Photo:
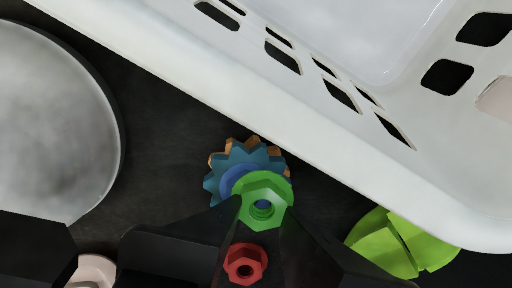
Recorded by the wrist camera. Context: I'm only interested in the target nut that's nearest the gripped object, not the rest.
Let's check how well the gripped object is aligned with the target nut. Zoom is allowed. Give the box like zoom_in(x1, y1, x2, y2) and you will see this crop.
zoom_in(210, 120, 340, 250)
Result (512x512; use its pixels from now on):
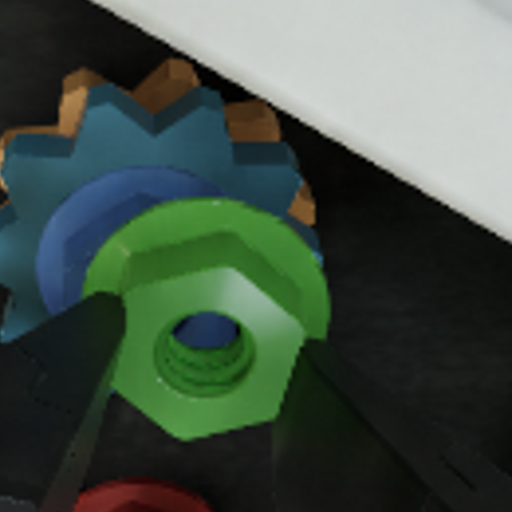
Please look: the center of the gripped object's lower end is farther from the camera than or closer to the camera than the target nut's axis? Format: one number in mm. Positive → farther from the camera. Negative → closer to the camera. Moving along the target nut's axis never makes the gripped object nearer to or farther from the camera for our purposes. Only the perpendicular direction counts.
-3.7
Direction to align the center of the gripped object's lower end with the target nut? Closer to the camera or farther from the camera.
farther
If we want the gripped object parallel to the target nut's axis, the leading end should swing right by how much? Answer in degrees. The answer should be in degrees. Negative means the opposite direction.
-3
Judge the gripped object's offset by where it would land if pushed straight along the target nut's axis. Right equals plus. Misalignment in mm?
7.9 mm
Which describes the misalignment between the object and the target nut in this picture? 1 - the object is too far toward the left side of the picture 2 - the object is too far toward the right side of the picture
2
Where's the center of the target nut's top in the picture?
(148, 308)
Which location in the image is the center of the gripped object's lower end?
(204, 306)
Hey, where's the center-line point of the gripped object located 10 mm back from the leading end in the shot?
(204, 346)
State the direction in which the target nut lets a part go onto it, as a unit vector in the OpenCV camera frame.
[-0.04, -0.37, 0.93]
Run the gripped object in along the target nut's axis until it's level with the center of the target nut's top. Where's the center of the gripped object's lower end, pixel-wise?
(202, 282)
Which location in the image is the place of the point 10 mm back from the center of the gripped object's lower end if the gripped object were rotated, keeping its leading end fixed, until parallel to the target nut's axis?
(208, 346)
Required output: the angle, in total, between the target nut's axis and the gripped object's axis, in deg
3
